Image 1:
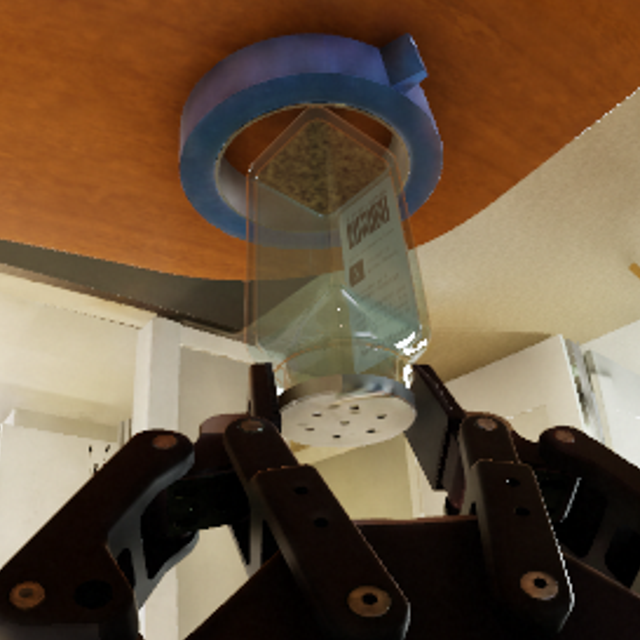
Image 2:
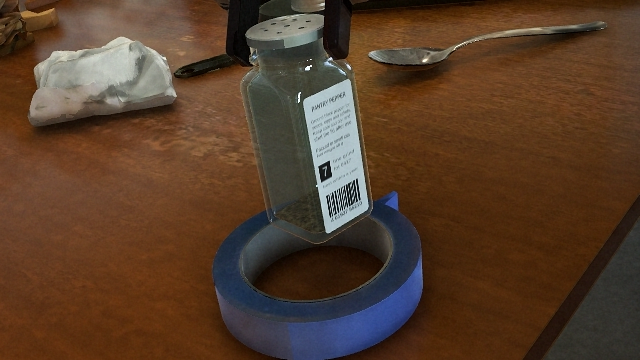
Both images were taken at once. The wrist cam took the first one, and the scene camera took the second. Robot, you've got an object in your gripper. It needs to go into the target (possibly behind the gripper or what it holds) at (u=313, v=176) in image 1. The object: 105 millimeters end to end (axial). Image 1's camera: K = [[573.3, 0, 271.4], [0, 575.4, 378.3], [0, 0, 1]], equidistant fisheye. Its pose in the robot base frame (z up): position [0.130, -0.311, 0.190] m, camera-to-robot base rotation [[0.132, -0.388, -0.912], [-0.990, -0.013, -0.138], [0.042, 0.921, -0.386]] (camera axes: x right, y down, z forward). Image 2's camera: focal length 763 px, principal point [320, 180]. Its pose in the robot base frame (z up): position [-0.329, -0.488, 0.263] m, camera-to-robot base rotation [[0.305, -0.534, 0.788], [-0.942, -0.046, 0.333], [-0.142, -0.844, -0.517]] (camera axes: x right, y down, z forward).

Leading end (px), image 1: [321, 160]
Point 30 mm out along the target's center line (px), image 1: [319, 233]
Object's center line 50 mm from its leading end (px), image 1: [330, 262]
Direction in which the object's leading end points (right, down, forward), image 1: [-0.01, -0.89, 0.46]
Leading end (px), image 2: [321, 218]
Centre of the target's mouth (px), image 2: [315, 251]
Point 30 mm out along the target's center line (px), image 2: [306, 203]
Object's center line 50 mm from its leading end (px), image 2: [305, 131]
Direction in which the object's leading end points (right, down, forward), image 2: [0.16, 0.88, 0.44]
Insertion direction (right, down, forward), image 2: [0.14, 0.84, 0.52]
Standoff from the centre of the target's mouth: 8.4 mm
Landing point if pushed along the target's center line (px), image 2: [323, 231]
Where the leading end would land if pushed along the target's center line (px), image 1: [319, 145]
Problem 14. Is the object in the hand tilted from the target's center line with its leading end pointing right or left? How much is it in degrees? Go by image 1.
Right, 1.1°
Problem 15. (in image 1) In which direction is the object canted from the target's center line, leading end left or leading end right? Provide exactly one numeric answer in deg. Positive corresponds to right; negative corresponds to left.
1.1
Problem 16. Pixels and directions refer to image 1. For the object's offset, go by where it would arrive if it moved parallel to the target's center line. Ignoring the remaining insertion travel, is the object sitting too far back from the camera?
No.
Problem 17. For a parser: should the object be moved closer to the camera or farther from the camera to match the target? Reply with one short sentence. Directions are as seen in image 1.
It should be moved farther from the camera.
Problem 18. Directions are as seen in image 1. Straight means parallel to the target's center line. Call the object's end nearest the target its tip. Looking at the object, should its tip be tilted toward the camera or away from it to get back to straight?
toward
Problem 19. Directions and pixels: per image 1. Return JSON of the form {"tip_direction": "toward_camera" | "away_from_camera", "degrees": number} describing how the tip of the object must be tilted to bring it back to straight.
{"tip_direction": "toward_camera", "degrees": 5.0}
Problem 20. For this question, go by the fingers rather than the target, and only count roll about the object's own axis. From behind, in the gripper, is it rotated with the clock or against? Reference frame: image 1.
with
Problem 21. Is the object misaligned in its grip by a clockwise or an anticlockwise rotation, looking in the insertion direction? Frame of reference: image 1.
Clockwise
